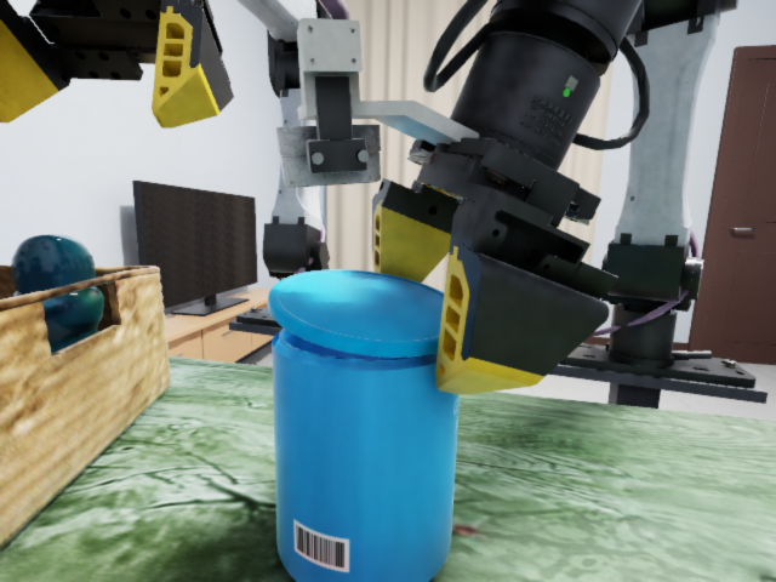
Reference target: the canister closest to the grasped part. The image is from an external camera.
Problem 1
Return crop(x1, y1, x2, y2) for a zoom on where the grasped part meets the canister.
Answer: crop(150, 140, 530, 520)
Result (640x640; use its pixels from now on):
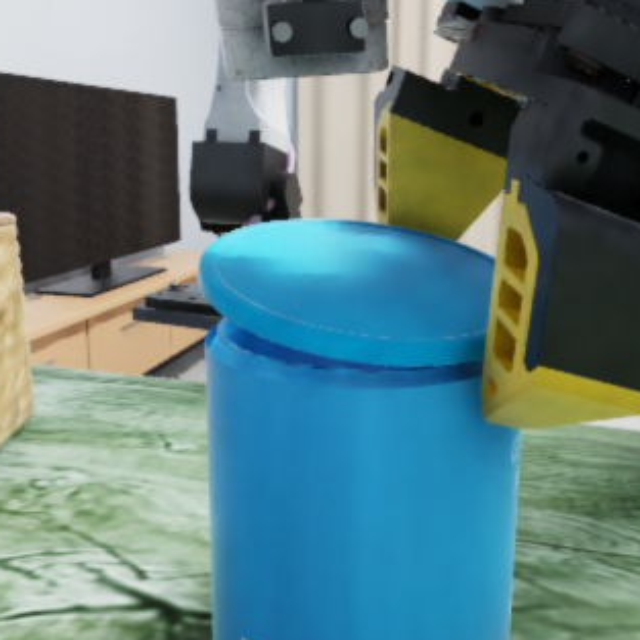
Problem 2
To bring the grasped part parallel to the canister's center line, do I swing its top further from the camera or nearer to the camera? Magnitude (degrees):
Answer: further, 10°
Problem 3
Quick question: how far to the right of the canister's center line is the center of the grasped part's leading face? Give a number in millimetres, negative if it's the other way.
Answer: 0
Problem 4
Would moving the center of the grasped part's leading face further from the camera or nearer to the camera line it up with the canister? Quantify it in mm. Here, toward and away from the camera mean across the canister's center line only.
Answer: Can't tell exactly from this view: probably between 5 mm nearer and 6 mm further. A closer look or another angle would help.
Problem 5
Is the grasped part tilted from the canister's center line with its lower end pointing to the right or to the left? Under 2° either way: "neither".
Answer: left
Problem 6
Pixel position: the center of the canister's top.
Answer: [368, 321]
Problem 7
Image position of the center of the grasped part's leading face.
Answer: [370, 284]
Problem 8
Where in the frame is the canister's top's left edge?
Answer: [219, 320]
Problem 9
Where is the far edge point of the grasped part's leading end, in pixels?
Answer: [373, 235]
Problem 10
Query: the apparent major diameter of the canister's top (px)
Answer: 298 px
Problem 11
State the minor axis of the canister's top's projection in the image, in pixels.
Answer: 81 px
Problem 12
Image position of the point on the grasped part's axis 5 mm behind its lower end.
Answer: [372, 269]
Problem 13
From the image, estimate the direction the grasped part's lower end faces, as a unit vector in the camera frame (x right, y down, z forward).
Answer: [-0.14, 0.94, 0.32]
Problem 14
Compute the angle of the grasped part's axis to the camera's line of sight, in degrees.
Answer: 68°
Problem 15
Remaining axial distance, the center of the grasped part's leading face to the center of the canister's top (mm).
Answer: 12 mm
